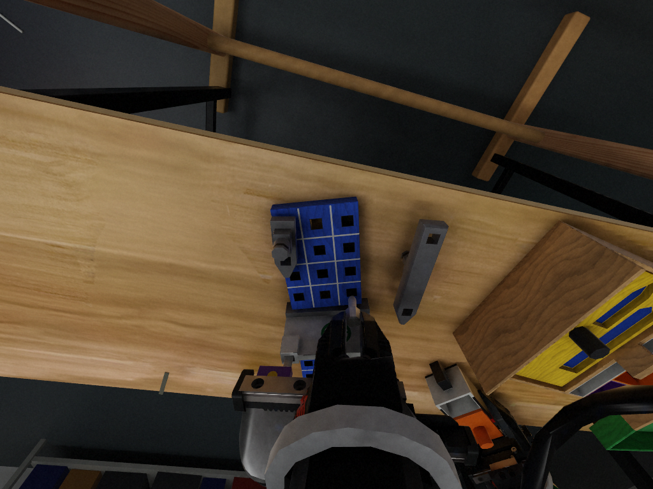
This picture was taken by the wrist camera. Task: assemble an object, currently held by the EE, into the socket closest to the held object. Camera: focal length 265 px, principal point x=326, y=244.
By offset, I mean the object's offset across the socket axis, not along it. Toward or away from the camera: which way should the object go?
Toward the camera
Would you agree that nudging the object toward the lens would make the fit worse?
No
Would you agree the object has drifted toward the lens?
No
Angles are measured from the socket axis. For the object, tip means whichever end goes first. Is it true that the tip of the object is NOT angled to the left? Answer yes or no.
yes
